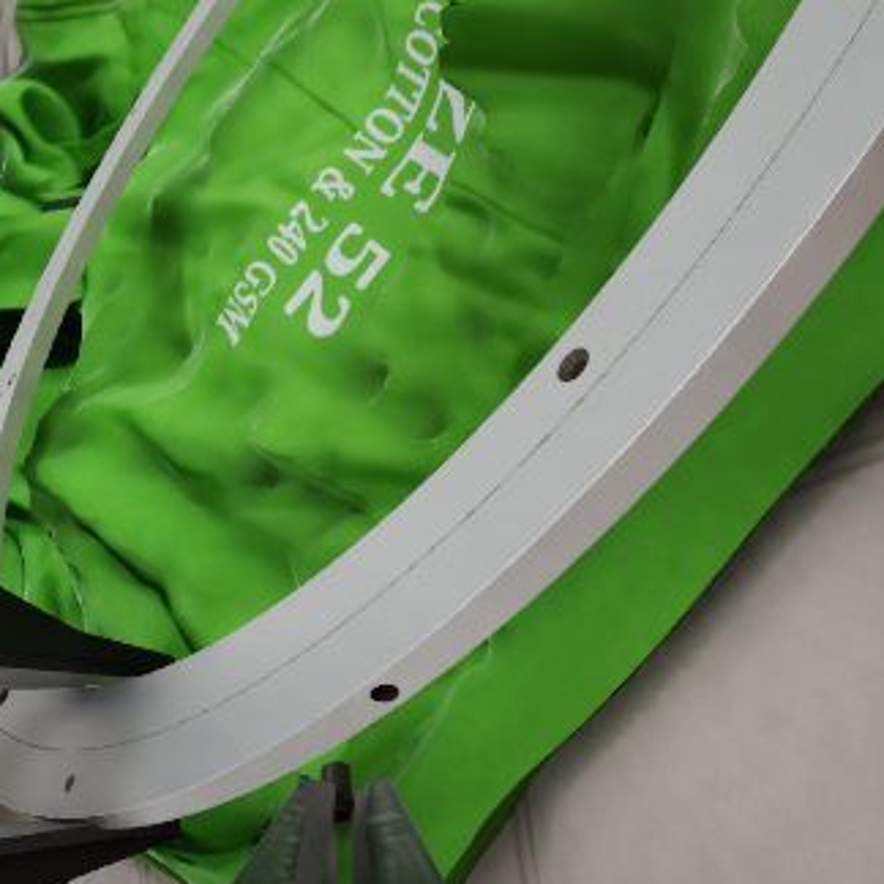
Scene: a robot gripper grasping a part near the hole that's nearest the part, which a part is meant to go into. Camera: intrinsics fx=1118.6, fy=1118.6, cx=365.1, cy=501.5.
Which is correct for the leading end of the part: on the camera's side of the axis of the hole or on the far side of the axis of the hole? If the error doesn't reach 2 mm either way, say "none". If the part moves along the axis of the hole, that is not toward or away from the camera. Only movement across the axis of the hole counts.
camera's side
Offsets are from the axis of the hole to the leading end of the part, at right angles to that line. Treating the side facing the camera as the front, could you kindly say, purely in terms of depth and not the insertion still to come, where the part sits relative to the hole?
In front of it
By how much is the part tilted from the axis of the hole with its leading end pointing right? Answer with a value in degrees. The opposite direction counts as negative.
0
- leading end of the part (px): [335, 770]
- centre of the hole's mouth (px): [384, 693]
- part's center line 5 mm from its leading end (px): [337, 802]
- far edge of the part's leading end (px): [336, 778]
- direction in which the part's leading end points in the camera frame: [-0.07, -0.70, 0.71]
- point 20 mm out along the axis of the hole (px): [397, 815]
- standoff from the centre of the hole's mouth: 13.8 mm
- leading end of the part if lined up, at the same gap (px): [393, 775]
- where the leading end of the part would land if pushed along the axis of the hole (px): [330, 687]
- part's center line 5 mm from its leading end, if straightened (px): [337, 802]
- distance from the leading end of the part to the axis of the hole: 8.3 mm
